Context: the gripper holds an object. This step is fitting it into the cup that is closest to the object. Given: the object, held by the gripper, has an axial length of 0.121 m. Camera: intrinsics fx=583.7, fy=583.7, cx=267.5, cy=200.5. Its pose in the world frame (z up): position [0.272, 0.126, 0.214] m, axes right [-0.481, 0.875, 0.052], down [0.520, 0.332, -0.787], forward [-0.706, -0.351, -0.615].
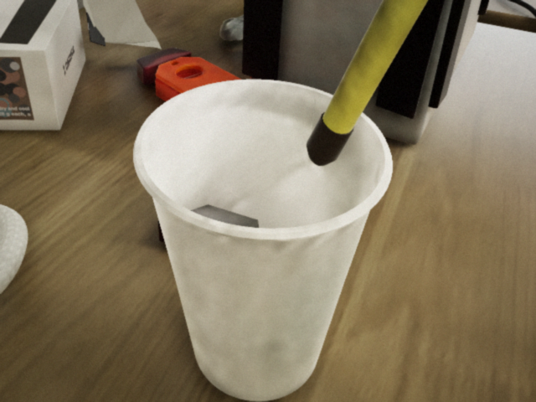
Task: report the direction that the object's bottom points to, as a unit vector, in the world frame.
[0.11, -0.29, -0.95]
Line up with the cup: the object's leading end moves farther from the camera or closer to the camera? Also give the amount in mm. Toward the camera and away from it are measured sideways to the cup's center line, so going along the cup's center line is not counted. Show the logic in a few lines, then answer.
Bottom at (318, 156), cup at (262, 143)
Gap along the axis ≈ 1.8 mm
Pushed straight in, it lands at (318, 161)
Its miss has a component of 12.5 px closer to the camera
Scale that way ≈ 1.67 px/mm
Offset = 12.5 / 1.67 = 7.5 mm
Answer: farther, 7.5 mm
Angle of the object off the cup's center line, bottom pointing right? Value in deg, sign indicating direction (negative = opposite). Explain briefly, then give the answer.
Bottom at (318, 156)
50 mm back along its center line: (395, 16)
If it were straight, that would be at (338, 1)
The difference has a component of 58.9 px right
At about 3.74 px/mm, that's 58.9 / 3.74 = 15.7 mm
Its upper end leans asin(15.7 / 50) = 18° that way, so its bottom points left
Answer: -18
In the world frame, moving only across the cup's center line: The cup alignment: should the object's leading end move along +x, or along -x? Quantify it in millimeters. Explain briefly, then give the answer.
Move right ≈ -18.9 mm, along [-0.41, 0.91, 0.00]
Move farther from the camera ≈ 7.5 mm, along [-0.91, -0.41, 0.00]
x: -18.9 × -0.41 + 7.5 × -0.91 = 0.9 mm
Answer: +x, 0.9 mm
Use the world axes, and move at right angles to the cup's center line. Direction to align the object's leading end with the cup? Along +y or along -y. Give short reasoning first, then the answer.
Move right ≈ -18.9 mm, along [-0.41, 0.91, 0.00]
Move farther from the camera ≈ 7.5 mm, along [-0.91, -0.41, 0.00]
y: -18.9 × 0.91 + 7.5 × -0.41 = -20.3 mm
Answer: -y
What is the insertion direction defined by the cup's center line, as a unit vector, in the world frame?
[0.00, 0.00, -1.00]
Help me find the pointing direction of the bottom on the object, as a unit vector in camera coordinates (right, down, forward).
[-0.36, 0.71, 0.61]
